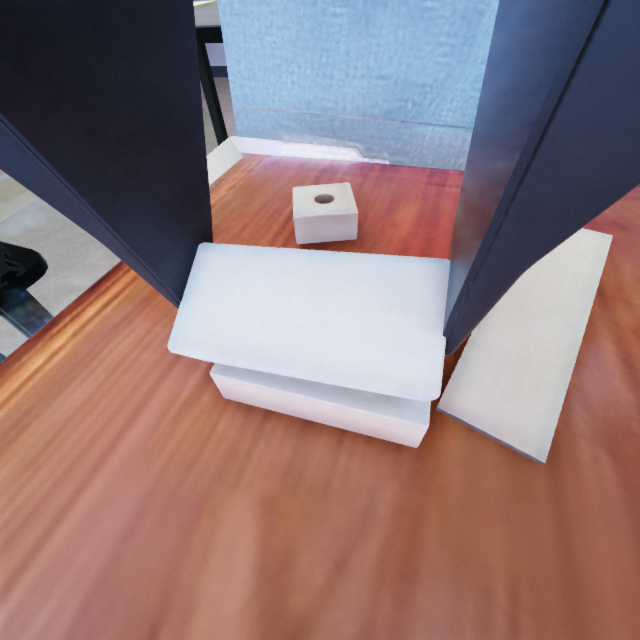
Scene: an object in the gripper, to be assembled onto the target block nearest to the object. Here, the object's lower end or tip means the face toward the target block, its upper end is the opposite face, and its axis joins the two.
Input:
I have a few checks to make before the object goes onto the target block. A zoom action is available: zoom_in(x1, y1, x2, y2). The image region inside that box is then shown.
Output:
zoom_in(130, 90, 520, 480)
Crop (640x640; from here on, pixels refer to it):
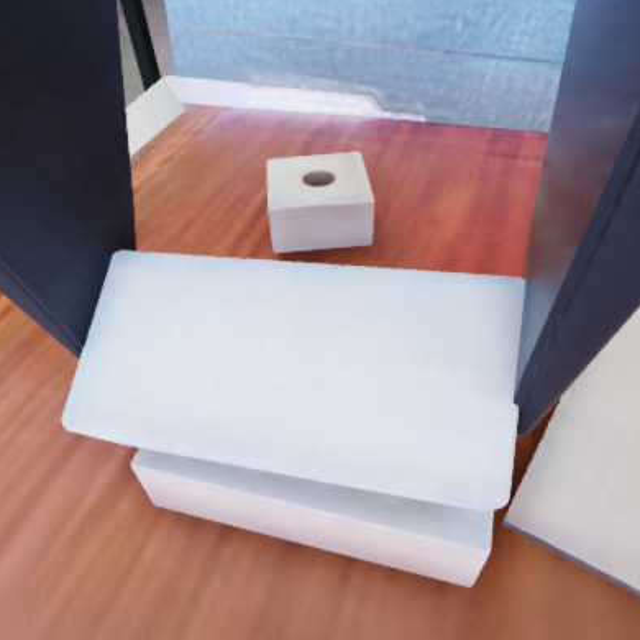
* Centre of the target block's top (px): (319, 432)
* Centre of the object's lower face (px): (303, 385)
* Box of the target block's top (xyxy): [125, 345, 502, 555]
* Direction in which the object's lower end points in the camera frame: [0.23, 0.27, 0.94]
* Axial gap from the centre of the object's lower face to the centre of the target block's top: 12.3 mm
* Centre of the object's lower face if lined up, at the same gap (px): (316, 387)
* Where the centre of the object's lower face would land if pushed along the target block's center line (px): (308, 430)
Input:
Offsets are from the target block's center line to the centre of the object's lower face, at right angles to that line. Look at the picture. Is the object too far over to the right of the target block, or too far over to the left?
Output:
left
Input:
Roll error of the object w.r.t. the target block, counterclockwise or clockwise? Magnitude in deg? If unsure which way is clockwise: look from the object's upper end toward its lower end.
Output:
Counterclockwise, 1°
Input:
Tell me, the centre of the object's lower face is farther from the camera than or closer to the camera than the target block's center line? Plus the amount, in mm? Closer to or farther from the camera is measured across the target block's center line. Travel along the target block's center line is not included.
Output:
Farther, 0.7 mm
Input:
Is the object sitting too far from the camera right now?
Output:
Yes
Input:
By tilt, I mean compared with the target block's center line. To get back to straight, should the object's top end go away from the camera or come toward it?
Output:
Away
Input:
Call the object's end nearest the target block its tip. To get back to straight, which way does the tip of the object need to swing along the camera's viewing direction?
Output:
Toward the camera
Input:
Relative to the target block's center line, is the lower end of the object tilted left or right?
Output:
Right
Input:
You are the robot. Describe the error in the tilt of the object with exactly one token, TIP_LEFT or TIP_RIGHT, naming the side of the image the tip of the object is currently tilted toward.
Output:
TIP_RIGHT
